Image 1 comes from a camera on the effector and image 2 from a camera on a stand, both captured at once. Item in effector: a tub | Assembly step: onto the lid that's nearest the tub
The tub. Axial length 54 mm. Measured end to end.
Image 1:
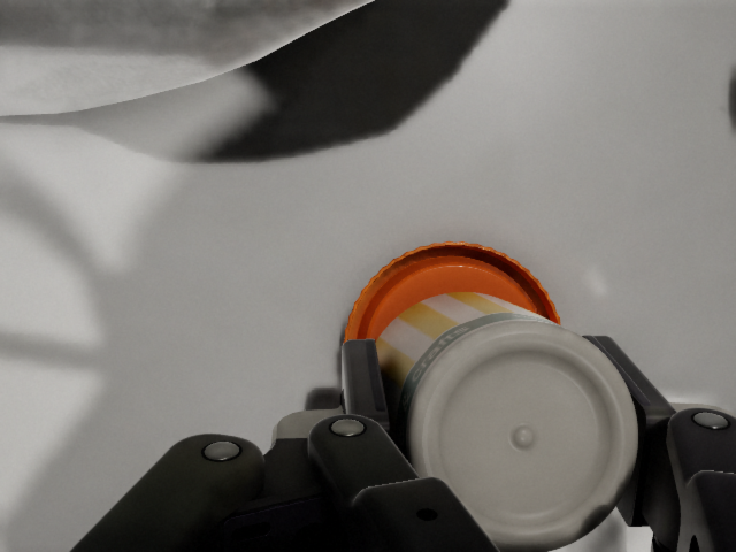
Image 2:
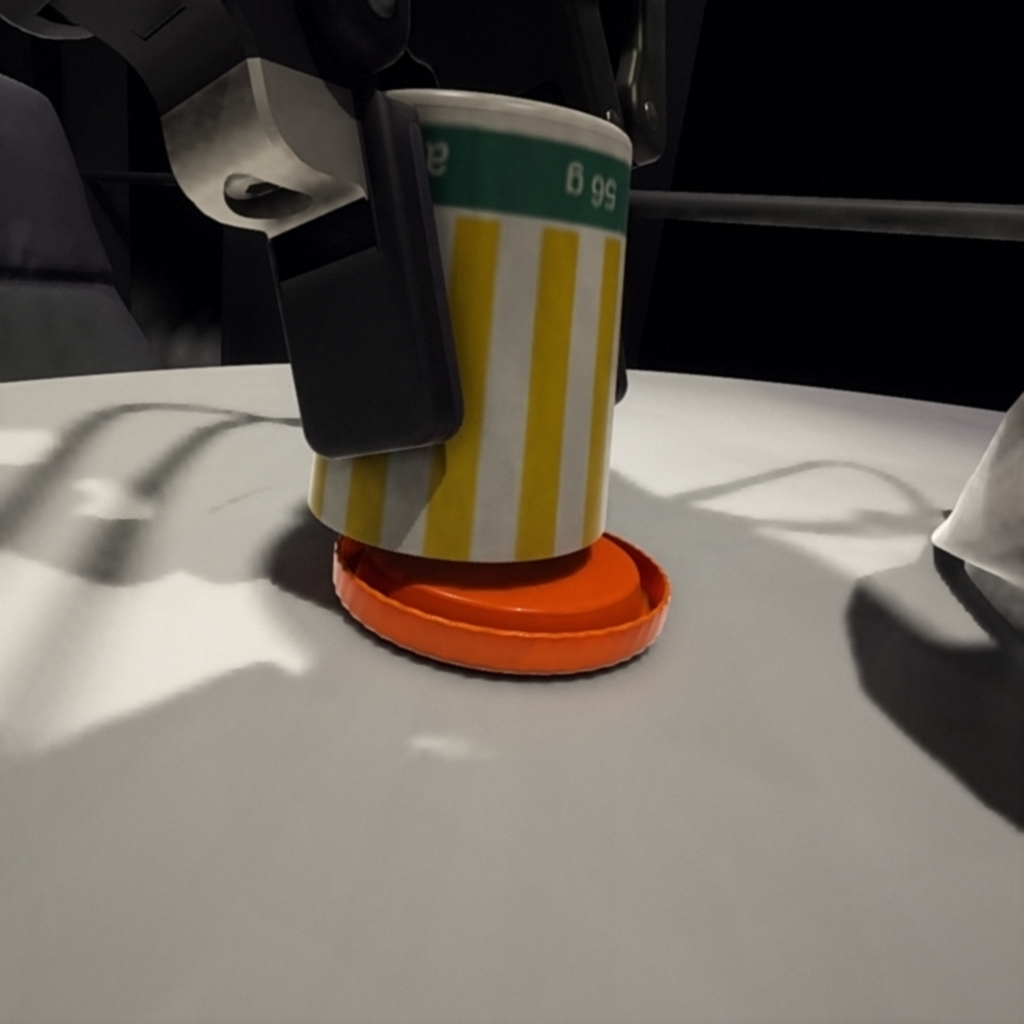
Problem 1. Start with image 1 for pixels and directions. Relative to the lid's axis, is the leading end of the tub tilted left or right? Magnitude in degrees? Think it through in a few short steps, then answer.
Leading end at [463, 395]
50 mm back along its center line: [520, 434]
If it were straight, that would be at [515, 429]
The difference has a component of 5.4 px right
At about 6.03 px/mm, that's 5.4 / 6.03 = 0.9 mm
Its tail end leans asin(0.9 / 50) = 1° that way, so its leading end points left
Final answer: left, 1°
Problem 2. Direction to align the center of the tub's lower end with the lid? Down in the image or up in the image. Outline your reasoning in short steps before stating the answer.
Leading end at [463, 395], lid at [455, 353]
Gap along the axis ≈ 4.7 mm
Pushed straight on, it lands at [460, 393]
Its miss has a component of 39.6 px down in the image
Scale that way ≈ 4.39 px/mm
Offset = 39.6 / 4.39 = 9.0 mm
Final answer: up
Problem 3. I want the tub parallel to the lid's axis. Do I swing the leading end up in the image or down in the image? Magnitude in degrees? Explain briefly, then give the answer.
Leading end at [463, 395]
50 mm back along its center line: [520, 434]
If it were straight, that would be at [515, 429]
The difference has a component of 4.7 px down in the image
At about 6.13 px/mm, that's 4.7 / 6.13 = 0.8 mm
Its tail end leans asin(0.8 / 50) = 1° that way, so its leading end points up in the image
Final answer: down, 1°
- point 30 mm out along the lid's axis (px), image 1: [480, 363]
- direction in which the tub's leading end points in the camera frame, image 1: [-0.07, 0.01, 1.00]
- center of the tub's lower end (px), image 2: [459, 504]
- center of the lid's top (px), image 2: [506, 547]
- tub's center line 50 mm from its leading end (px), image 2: [491, 158]
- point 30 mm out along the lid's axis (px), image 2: [533, 353]
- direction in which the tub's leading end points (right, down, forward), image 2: [-0.11, 0.94, 0.32]
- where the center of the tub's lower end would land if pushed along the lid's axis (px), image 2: [456, 532]
